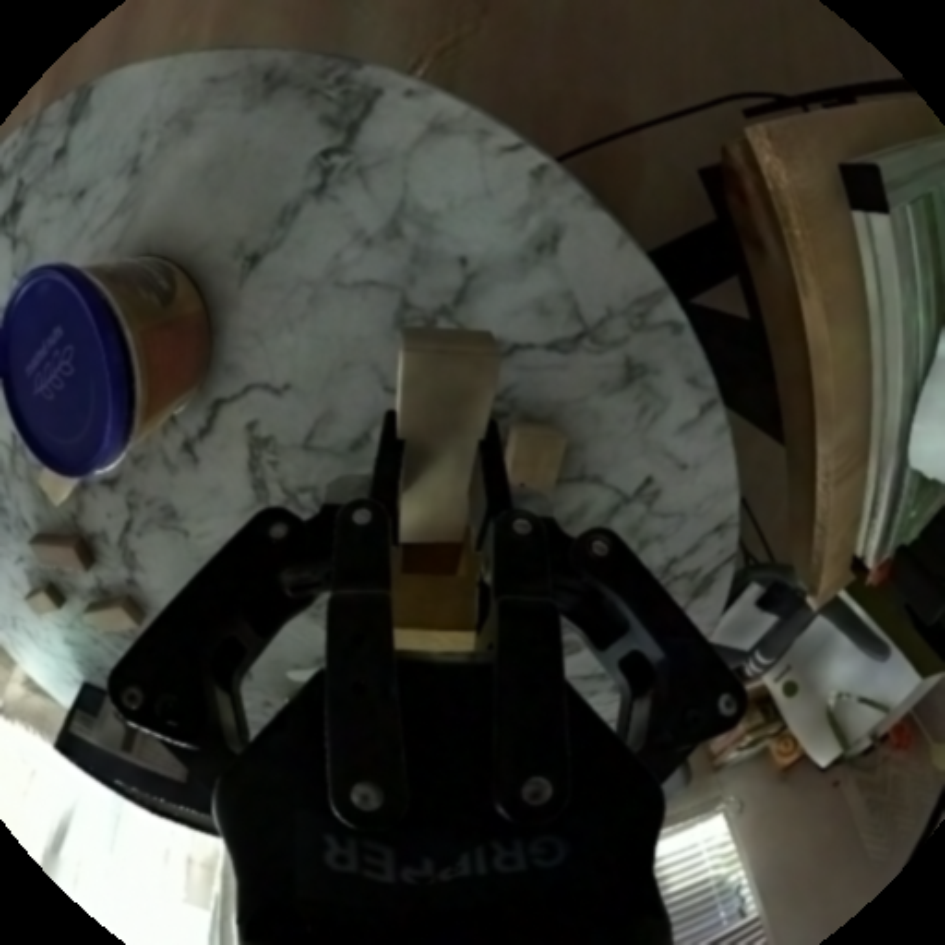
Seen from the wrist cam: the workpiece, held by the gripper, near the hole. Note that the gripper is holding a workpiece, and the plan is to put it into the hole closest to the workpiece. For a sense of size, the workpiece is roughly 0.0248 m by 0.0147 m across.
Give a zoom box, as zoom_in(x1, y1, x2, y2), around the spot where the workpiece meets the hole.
zoom_in(290, 350, 620, 680)
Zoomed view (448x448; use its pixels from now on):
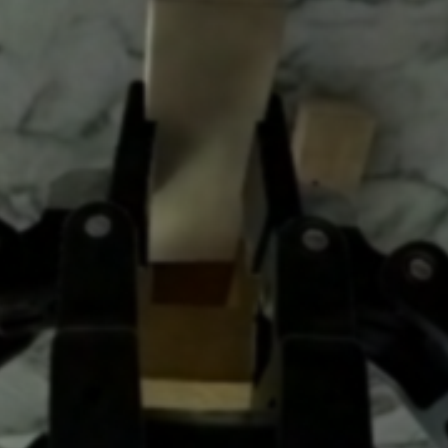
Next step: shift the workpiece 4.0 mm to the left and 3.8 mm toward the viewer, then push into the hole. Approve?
No. That move goes the wrong way. Tilt the workpiece's rear end 3° toward the viewer, pivoting on its leading end. Turn it 6° clockwise, as seen from its rear end. Shift the workpiece 4.0 mm to the right and 3.8 mm toward the viewer. Then push it straight in.
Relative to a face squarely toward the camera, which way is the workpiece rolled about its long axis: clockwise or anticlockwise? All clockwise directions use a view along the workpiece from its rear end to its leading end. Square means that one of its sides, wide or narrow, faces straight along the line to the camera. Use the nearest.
Anticlockwise
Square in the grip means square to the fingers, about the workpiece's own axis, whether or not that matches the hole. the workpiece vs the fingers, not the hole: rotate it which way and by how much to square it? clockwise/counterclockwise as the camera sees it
clockwise, 6°
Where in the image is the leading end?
x=186, y=240
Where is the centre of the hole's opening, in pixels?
x=194, y=282
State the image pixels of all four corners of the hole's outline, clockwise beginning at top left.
x=152, y=257, x=237, y=262, x=239, y=307, x=149, y=303
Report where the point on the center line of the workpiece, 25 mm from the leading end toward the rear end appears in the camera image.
x=193, y=176
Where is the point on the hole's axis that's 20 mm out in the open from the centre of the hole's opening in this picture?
x=201, y=242
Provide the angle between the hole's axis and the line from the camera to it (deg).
32
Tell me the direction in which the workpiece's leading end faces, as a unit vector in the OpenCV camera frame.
[-0.15, 0.72, 0.68]
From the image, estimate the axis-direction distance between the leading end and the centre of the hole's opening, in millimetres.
14.8
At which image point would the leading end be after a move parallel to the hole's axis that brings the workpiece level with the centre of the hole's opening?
x=182, y=270
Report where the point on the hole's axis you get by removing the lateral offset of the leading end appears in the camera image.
x=199, y=254
